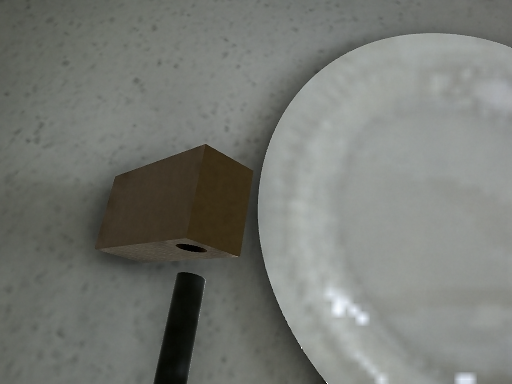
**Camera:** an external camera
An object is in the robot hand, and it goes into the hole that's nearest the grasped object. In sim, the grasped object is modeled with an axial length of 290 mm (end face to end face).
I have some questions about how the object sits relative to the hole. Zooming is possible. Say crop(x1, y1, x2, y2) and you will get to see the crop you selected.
crop(140, 234, 290, 384)
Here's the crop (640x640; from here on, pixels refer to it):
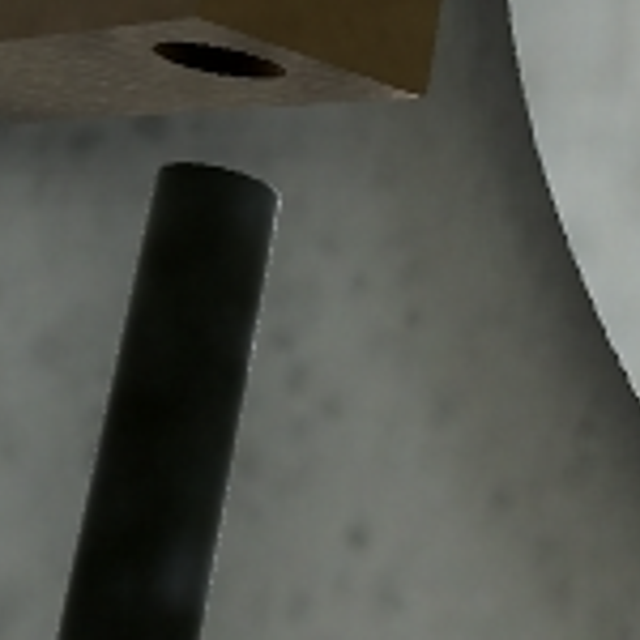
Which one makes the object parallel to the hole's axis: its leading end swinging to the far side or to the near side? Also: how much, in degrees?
Near side, 7°
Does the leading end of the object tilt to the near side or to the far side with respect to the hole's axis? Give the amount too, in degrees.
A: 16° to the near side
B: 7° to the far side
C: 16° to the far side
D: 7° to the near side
B
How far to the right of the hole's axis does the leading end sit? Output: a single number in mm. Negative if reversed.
1.8
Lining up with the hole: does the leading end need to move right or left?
Left
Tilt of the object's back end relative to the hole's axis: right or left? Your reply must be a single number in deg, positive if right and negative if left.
-1
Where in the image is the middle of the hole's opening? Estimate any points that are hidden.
(219, 61)
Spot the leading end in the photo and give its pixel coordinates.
(219, 180)
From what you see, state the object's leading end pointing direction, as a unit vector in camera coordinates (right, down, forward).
[0.13, -0.88, 0.46]
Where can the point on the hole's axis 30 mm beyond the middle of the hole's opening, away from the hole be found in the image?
(140, 449)
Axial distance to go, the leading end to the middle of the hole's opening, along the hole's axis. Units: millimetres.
9.5 mm
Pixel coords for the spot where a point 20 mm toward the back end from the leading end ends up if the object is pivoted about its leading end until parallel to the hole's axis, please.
(166, 447)
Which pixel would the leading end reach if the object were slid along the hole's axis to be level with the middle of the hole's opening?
(242, 62)
